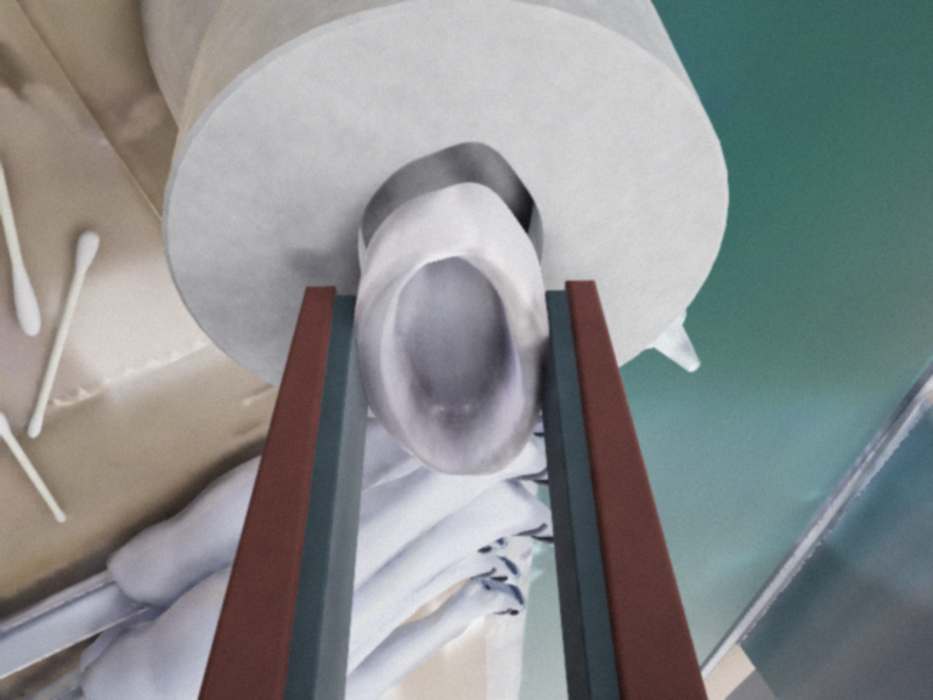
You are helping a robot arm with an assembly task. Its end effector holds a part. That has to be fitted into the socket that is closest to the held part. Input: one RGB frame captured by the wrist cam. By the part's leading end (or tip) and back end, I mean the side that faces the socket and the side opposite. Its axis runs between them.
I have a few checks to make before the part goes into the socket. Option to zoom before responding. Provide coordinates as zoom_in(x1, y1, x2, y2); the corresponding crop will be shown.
zoom_in(230, 50, 690, 510)
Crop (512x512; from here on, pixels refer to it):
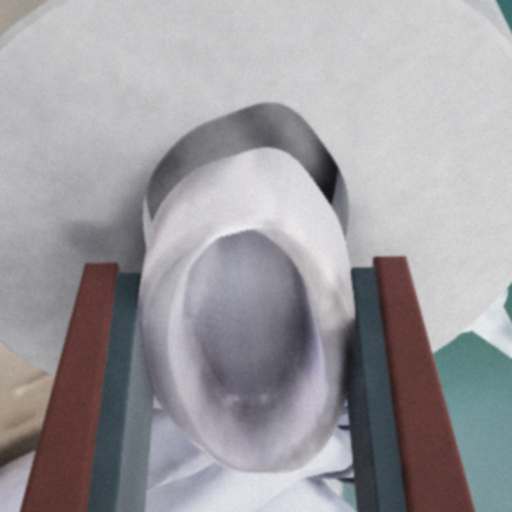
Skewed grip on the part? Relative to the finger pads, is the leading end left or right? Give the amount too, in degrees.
right, 0.1 degrees
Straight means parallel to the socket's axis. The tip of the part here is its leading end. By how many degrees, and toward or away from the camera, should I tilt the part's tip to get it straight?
2.2 degrees, toward the camera.
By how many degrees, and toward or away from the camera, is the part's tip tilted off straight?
2.2 degrees, away from the camera.
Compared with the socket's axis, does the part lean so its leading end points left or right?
right
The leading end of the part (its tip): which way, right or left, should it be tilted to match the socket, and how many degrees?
Left, 4.5°
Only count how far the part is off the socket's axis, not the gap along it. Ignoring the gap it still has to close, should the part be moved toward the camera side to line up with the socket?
Yes
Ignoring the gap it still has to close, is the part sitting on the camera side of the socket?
No
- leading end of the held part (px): (248, 281)
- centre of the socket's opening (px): (247, 243)
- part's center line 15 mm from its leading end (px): (248, 362)
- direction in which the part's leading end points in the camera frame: [-0.01, -0.75, 0.66]
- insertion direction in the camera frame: [-0.09, -0.77, 0.63]
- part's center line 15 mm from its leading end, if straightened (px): (257, 364)
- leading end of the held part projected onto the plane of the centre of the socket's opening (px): (245, 253)
